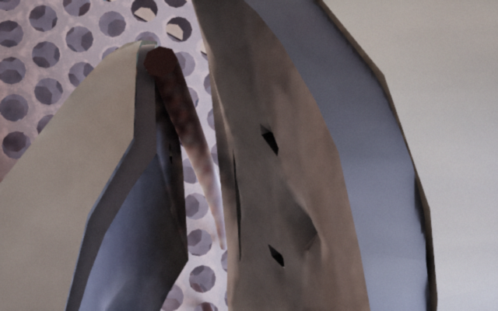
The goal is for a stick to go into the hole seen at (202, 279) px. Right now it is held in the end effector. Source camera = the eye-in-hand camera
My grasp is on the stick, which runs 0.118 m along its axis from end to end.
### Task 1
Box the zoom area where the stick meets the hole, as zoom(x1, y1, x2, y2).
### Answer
zoom(130, 130, 310, 310)
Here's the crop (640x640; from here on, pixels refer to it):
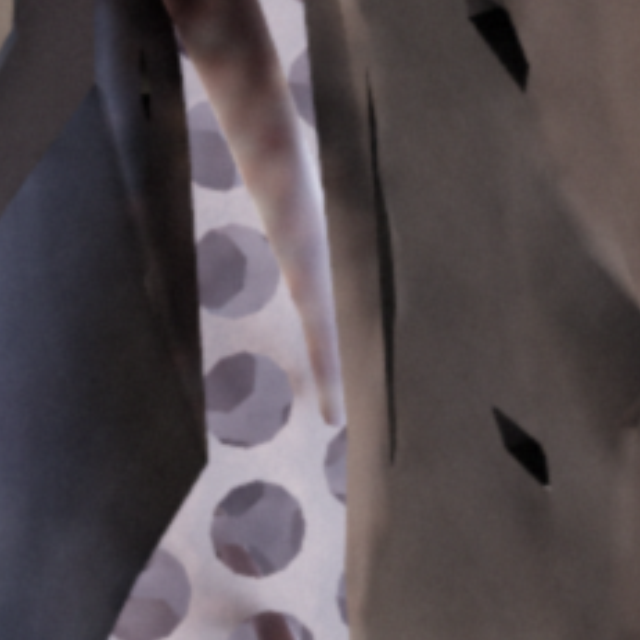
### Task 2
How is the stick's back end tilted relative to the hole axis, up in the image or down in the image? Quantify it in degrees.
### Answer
Up, 12.2°
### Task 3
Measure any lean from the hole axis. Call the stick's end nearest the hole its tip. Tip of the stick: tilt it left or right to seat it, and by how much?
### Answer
Left by 9.5°
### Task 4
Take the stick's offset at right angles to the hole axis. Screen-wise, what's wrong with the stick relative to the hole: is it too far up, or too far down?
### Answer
It's too far up on the screen.
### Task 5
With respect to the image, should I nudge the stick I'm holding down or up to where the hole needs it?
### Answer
down
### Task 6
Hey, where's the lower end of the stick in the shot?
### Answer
(338, 410)
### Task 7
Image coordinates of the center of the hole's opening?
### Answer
(257, 529)
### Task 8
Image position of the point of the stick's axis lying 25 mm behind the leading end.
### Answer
(320, 360)
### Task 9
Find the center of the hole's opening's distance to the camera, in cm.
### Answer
17.0 cm
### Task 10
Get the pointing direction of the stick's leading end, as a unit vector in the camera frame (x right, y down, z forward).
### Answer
[0.01, 0.30, 0.96]
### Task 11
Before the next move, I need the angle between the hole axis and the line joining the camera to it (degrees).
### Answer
8.7°
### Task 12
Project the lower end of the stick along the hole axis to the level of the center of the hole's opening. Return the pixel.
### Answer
(331, 406)
